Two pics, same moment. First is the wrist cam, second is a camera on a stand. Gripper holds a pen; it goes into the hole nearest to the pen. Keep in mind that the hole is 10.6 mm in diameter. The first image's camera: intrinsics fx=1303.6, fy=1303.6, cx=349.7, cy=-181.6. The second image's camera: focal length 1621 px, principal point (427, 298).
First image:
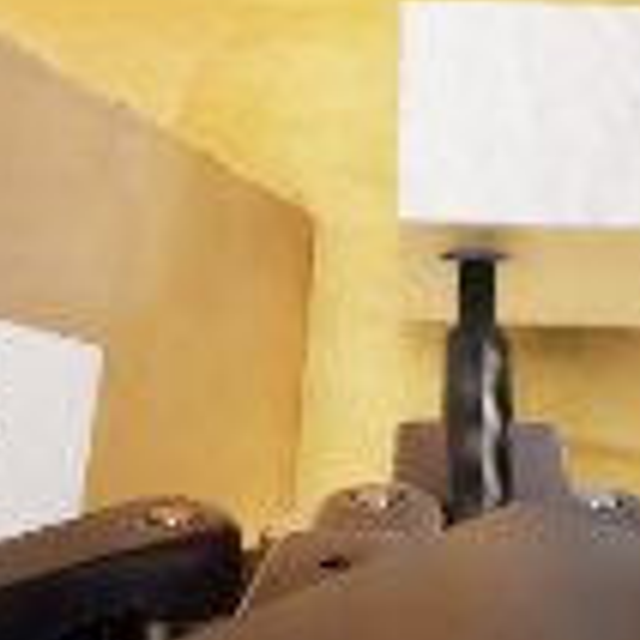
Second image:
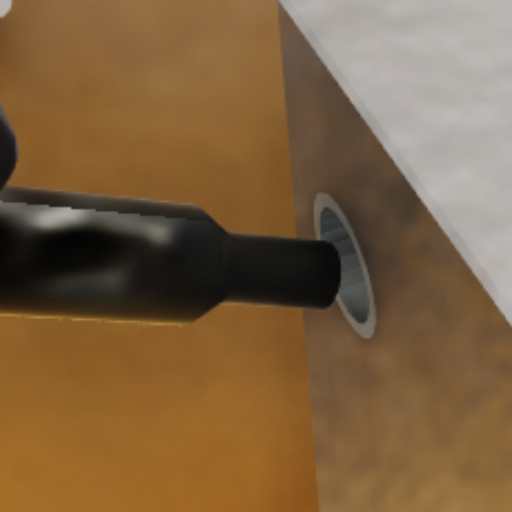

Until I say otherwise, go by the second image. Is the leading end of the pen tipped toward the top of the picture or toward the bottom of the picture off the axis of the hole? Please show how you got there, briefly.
Leading end at (322, 275)
20 mm back along its center line: (108, 258)
If it were straight, that would be at (100, 349)
The difference has a component of 82.6 px toward the top of the picture
At about 12.34 px/mm, that's 82.6 / 12.34 = 6.7 mm
Its rear end leans asin(6.7 / 20) = 20° that way, so its leading end points toward the bottom of the picture
Answer: Down

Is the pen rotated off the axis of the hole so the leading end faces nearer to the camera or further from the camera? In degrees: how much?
Further, 19°
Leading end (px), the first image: (476, 270)
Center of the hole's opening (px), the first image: (476, 256)
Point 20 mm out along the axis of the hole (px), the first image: (477, 399)
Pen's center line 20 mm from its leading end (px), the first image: (477, 390)
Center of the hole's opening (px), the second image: (343, 265)
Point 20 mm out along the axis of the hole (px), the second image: (123, 339)
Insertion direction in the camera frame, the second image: [0.90, -0.31, 0.30]
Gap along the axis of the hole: 2.0 mm
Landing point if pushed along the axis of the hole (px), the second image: (344, 268)
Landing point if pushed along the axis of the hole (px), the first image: (476, 257)

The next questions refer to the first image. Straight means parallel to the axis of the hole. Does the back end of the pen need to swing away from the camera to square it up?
Yes
